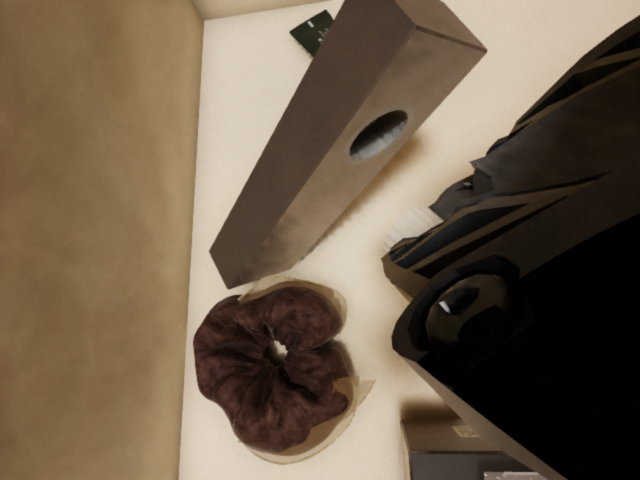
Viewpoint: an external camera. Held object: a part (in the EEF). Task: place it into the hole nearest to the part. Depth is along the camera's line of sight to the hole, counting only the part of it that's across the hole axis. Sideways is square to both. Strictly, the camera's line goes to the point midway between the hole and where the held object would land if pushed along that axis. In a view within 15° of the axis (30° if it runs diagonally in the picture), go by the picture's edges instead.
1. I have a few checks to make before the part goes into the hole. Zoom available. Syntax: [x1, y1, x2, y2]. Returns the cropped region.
[250, 80, 470, 300]
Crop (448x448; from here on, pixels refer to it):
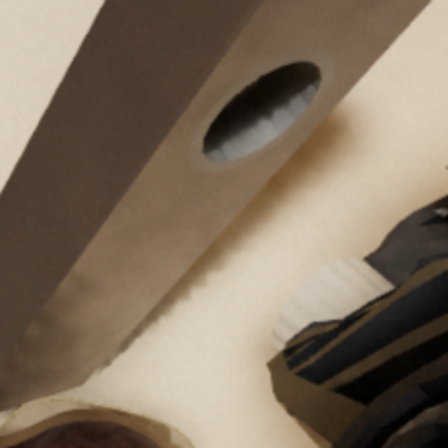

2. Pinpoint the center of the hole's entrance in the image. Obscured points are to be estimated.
(261, 115)

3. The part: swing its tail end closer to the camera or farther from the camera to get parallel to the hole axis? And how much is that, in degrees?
22° farther

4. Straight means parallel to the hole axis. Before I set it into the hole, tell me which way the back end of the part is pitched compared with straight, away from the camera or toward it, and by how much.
Toward the camera by 22°

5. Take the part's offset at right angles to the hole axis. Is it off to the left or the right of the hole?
left

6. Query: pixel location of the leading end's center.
(322, 314)

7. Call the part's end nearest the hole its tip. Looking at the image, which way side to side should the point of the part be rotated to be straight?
Right

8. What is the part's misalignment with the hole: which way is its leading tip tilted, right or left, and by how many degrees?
Left, 15 degrees

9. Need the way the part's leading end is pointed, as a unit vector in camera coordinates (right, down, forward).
[-0.51, -0.56, 0.66]

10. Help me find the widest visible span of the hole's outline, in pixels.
144

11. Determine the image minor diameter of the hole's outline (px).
58

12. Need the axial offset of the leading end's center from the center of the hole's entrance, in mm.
27.9

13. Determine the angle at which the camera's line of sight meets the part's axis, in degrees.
58

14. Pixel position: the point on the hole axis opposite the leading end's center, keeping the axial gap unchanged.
(383, 282)

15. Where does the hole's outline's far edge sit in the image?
(275, 138)

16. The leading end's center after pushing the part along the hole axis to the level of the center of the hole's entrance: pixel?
(202, 138)

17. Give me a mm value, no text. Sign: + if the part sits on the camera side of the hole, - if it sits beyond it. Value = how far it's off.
5.4

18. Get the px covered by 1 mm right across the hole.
7.8

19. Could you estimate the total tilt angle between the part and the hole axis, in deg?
26
